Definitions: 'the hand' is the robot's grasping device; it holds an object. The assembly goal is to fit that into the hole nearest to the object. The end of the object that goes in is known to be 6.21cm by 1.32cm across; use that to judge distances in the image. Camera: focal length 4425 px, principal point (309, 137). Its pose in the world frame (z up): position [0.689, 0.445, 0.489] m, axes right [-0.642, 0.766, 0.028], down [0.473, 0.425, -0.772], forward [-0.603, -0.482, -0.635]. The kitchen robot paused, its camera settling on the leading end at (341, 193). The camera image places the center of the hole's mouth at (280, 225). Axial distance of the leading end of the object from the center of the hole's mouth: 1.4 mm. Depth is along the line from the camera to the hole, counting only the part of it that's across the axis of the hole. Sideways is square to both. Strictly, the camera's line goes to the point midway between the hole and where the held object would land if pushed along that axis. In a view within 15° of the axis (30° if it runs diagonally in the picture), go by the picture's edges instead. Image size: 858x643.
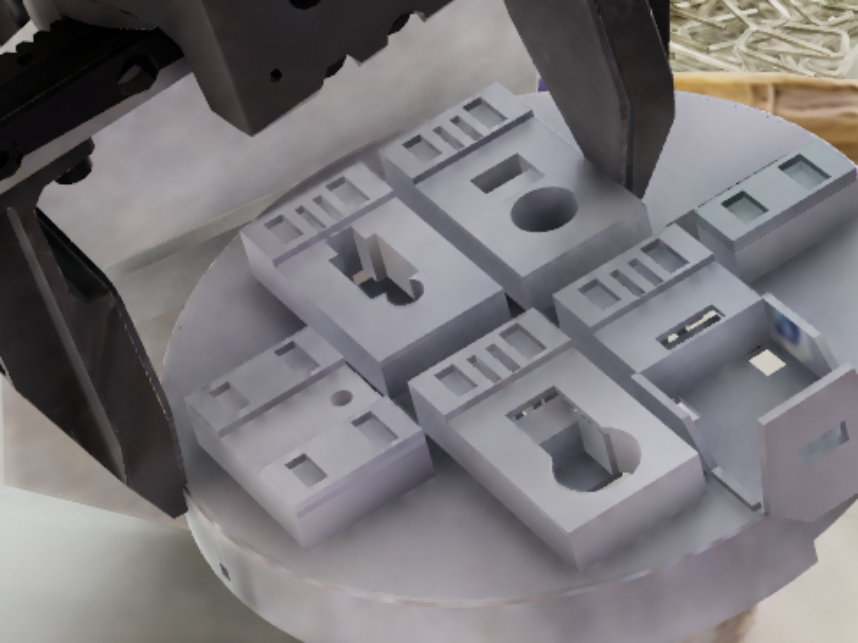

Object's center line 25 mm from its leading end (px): (432, 271)
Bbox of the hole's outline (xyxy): [99, 113, 455, 341]
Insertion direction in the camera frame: [-0.58, -0.53, 0.62]
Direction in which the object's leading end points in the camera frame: [-0.51, -0.44, 0.74]
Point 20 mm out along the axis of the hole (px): (360, 301)
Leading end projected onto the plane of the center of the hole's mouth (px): (336, 188)
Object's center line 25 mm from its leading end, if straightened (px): (443, 287)
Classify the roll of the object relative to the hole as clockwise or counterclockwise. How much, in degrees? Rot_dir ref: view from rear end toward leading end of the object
11° counterclockwise
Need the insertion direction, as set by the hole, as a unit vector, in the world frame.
[-0.26, -0.97, 0.00]
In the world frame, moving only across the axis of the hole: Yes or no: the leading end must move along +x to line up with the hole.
Yes
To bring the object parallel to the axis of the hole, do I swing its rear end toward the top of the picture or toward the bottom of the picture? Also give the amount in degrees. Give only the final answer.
1° down
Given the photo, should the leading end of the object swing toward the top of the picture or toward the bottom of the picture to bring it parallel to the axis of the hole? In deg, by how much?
1° up
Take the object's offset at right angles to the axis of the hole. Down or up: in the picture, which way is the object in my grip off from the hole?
up
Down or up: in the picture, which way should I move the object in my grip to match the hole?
down
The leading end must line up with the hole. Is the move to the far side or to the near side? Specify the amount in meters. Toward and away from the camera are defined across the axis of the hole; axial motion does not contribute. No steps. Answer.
0.0036 m to the near side
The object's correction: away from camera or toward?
Toward the camera.
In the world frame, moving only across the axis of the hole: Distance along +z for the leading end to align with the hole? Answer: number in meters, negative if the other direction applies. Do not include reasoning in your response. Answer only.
-0.0025
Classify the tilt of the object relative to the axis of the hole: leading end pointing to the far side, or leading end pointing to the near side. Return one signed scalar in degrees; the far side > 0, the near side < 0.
+10
